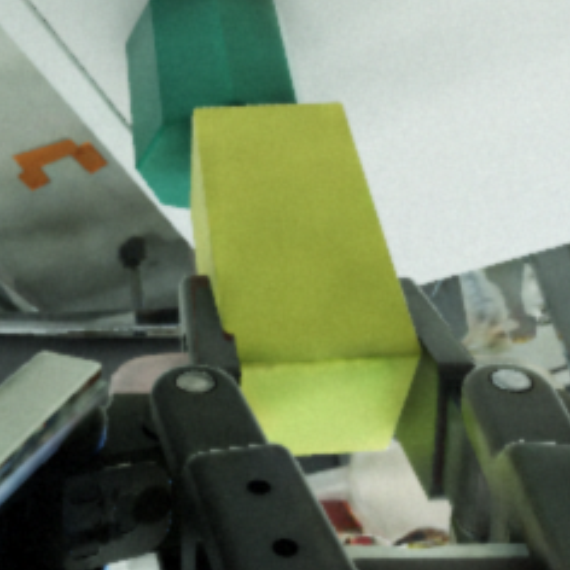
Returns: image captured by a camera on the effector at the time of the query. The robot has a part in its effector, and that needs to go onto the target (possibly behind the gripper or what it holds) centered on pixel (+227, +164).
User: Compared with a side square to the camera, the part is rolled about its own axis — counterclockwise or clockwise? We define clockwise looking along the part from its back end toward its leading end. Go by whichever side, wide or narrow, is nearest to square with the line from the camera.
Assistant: clockwise

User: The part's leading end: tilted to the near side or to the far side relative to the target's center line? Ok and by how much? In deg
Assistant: far side, 8.0°

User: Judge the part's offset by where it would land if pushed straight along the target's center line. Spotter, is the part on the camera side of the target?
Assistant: Yes

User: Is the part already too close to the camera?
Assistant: Yes
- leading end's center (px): (262, 157)
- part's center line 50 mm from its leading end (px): (304, 360)
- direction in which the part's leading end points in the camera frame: [-0.05, -0.70, 0.71]
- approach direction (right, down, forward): [-0.07, -0.79, 0.61]
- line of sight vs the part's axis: 44.7°
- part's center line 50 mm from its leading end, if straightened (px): (303, 380)
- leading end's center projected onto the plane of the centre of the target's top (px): (259, 142)
